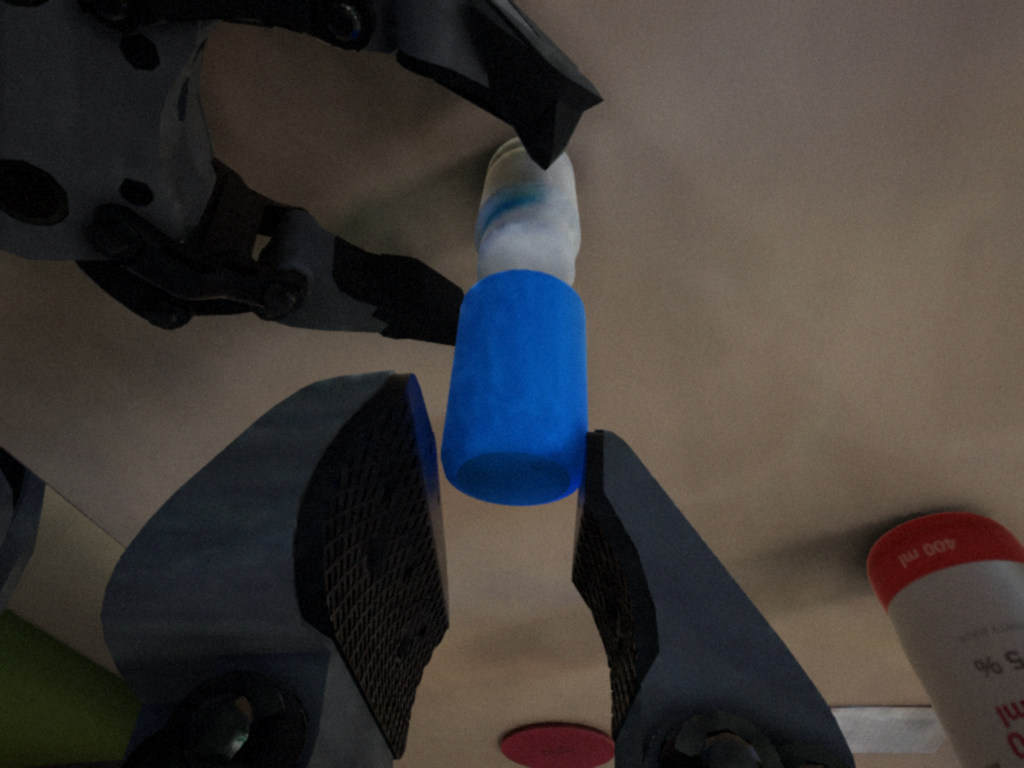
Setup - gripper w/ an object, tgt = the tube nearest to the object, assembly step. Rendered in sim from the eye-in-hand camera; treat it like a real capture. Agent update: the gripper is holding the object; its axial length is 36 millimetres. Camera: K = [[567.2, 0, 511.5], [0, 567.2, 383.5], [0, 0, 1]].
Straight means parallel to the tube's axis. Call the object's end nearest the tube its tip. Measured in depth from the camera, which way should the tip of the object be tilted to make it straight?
Away from the camera
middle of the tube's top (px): (525, 274)
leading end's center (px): (522, 316)
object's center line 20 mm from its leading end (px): (518, 398)
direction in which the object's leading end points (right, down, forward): [0.05, -0.80, 0.60]
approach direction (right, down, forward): [0.04, -0.63, 0.78]
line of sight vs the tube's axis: 28 degrees
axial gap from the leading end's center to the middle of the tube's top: 17 mm
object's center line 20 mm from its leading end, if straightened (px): (519, 379)
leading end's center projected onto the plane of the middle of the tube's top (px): (524, 275)
